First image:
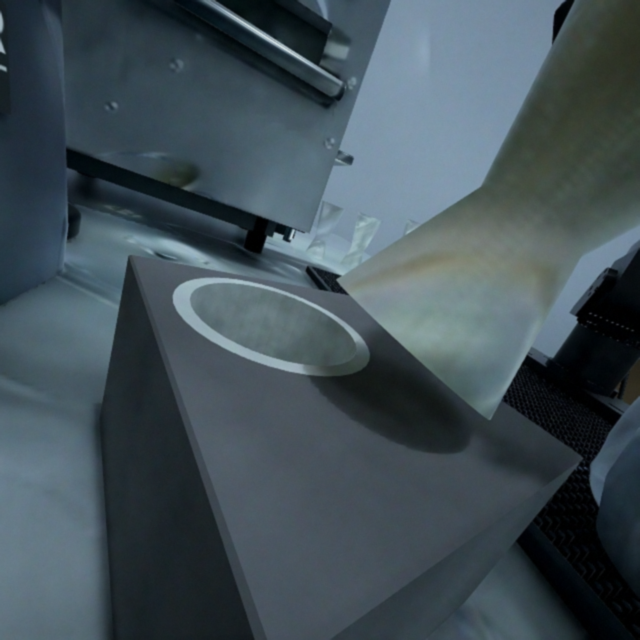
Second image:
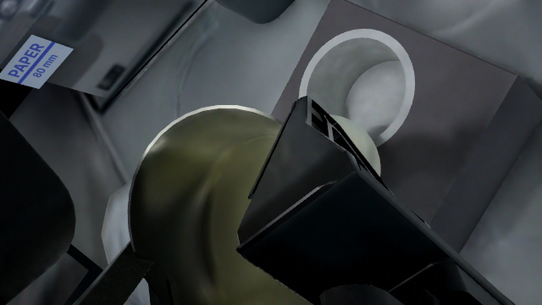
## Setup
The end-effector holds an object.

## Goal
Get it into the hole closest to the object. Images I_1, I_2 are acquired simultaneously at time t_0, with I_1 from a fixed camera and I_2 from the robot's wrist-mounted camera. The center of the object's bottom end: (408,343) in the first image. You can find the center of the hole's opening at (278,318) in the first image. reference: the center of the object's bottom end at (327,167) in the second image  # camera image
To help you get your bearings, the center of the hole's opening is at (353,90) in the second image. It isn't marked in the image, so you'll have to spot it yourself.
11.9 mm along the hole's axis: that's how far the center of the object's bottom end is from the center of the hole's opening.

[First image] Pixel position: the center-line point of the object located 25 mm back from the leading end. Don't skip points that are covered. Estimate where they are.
(489,259)

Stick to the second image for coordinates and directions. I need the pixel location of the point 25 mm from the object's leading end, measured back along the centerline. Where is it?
(310,177)

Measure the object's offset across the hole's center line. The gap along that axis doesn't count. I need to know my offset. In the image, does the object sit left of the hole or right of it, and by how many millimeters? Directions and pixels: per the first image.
Right of it, 33 mm

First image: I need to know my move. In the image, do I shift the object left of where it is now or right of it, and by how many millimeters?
Left of it, 33 mm

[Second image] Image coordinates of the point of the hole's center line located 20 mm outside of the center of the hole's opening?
(331,79)

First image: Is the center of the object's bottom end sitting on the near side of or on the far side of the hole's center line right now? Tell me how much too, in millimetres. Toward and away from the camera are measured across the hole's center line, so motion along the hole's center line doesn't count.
near side, 13 mm

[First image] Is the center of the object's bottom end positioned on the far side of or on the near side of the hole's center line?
near side

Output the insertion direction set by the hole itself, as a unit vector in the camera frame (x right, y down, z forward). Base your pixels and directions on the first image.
[-0.36, 0.88, 0.32]

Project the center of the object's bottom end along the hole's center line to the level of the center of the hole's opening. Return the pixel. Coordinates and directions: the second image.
(341,170)

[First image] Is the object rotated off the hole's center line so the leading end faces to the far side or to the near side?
near side

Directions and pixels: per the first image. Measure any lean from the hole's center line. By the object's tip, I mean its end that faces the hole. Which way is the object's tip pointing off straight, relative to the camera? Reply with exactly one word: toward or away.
toward

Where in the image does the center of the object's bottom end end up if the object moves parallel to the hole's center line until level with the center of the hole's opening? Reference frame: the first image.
(386,386)

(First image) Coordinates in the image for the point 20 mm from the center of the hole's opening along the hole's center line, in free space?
(302,251)
